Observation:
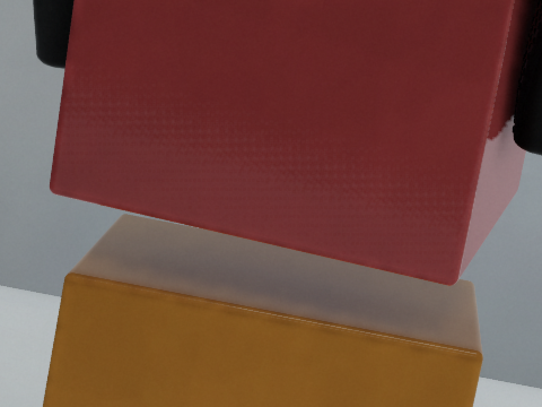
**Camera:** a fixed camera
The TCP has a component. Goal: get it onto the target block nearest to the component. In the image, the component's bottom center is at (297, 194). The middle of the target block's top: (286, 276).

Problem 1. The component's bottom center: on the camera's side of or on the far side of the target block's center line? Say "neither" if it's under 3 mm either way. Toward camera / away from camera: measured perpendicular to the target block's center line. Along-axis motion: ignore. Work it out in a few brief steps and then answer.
Bottom at (297, 194), target block at (286, 276)
Gap along the axis ≈ 8.4 mm
Pushed straight on, it lands at (282, 274)
Its miss has a component of 0.7 px away from the camera
Scale that way ≈ 1.75 px/mm
Offset = 0.7 / 1.75 = 0.4 mm
=> neither

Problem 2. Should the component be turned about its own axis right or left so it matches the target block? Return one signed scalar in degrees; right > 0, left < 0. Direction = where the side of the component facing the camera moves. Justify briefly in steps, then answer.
Across its bottom, its midline runs from (111, 152) to (490, 238)
Matched to the target block, that would run from (104, 159) to (492, 230)
So it's rolled about 9° left
=> 9

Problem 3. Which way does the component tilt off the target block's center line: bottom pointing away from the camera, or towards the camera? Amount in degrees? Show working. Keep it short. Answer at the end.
If it were straight, the component would be seen about 82° from end-on
It's seen about 75° from end-on
Its tail end leans 82 - 75 = 7° towards the camera, so its bottom points away from the camera
=> Away, 7 deg

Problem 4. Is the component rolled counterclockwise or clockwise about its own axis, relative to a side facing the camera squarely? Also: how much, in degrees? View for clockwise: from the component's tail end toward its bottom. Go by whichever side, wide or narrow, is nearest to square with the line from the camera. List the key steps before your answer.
Across its bottom, its midline runs from (111, 152) to (490, 238)
Square to the camera, that would run from (103, 161) to (492, 228)
So it's rolled about 11° clockwise
=> Clockwise, 11 deg

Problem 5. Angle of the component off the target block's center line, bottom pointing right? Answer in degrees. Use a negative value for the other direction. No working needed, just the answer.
1
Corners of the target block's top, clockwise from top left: (118, 210), (478, 280), (487, 354), (62, 272)
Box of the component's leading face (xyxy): [46, 115, 518, 291]
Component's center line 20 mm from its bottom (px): (331, 2)
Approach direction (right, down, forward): [-0.17, 0.96, 0.21]
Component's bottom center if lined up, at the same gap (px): (301, 196)
